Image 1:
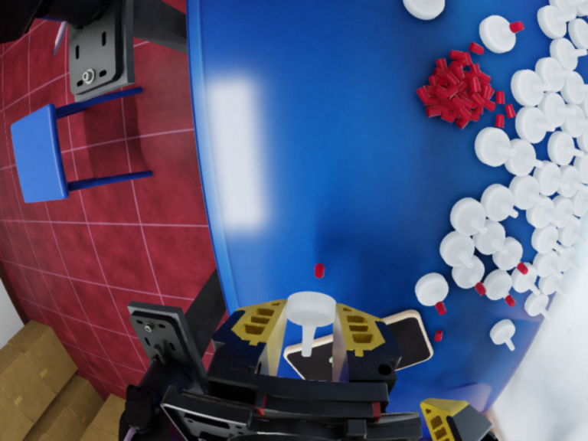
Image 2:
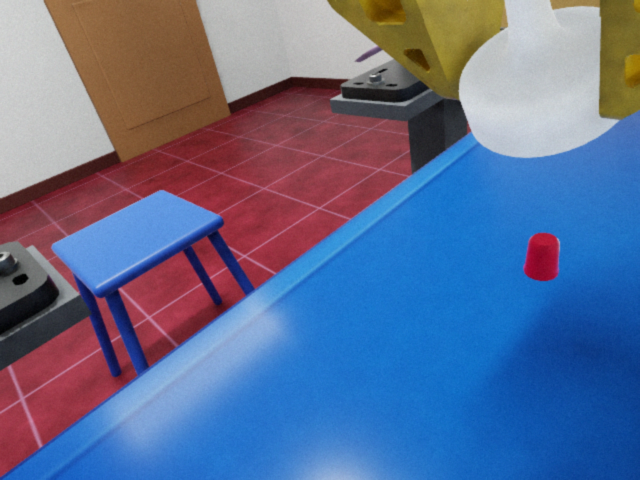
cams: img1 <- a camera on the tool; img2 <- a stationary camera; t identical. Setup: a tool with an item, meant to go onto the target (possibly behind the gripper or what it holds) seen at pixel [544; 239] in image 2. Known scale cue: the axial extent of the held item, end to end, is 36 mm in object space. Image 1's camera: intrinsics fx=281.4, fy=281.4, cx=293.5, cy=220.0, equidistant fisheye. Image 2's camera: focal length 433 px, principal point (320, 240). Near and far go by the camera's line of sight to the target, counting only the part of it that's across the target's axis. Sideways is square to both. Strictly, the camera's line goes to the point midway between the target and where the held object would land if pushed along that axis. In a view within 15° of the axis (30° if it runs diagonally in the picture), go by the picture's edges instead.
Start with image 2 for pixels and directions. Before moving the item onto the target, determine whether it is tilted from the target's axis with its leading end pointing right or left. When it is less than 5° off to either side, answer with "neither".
right
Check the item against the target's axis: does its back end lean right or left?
left
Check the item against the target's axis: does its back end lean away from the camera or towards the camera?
towards
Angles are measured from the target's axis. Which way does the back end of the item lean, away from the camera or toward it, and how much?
Toward the camera, 24 degrees.
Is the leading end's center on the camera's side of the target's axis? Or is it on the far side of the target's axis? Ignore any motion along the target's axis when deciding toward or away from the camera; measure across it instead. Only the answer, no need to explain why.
far side
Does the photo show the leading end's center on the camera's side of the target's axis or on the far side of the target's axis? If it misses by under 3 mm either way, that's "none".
none
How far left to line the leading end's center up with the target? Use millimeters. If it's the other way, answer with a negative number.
-3
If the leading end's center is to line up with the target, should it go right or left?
right
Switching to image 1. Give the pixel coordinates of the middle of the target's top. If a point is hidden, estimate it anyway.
(319, 275)
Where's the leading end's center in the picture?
(311, 302)
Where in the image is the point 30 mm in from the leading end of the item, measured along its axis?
(307, 346)
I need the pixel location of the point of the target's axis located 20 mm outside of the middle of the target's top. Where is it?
(317, 290)
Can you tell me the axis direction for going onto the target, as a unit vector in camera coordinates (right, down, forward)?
[0.12, -0.37, 0.92]
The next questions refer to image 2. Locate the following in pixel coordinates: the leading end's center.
(545, 100)
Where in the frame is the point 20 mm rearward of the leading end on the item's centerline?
(530, 20)
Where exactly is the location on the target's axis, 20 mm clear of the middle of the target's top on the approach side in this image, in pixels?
(552, 167)
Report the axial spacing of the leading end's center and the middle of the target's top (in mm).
35 mm
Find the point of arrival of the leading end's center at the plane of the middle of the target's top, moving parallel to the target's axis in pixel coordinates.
(533, 234)
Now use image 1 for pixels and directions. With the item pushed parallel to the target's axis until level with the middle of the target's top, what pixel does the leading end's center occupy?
(314, 274)
